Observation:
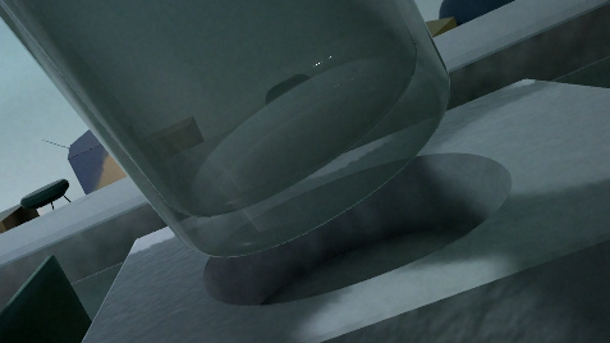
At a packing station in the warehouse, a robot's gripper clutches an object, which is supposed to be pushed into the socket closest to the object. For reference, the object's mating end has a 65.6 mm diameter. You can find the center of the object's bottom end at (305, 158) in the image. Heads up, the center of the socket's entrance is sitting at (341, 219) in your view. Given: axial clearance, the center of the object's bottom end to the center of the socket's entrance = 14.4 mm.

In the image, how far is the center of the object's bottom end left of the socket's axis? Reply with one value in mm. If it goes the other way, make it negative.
2.3

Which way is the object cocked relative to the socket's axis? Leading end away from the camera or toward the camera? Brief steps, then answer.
If it were straight, the object would be seen about 78° from end-on
It's seen about 67° from end-on
Its tail end leans 78 - 67 = 11° toward the camera, so its leading end points away from the camera
=> away

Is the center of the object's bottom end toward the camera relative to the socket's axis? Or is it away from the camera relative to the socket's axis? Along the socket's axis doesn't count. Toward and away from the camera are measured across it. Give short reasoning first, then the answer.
Leading end at (305, 158), socket at (341, 219)
Gap along the axis ≈ 14.4 mm
Pushed straight in, it lands at (328, 215)
Its miss has a component of 8.5 px away from the camera
Scale that way ≈ 1.42 px/mm
Offset = 8.5 / 1.42 = 6.0 mm
=> away

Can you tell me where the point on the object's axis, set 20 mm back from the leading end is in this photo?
(258, 84)

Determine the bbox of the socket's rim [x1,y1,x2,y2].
[202, 153, 511, 305]

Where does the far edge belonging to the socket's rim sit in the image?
(325, 182)

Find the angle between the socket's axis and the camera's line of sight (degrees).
71

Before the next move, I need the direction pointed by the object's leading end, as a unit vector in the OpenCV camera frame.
[0.57, 0.73, 0.39]

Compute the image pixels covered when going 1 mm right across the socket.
4.7
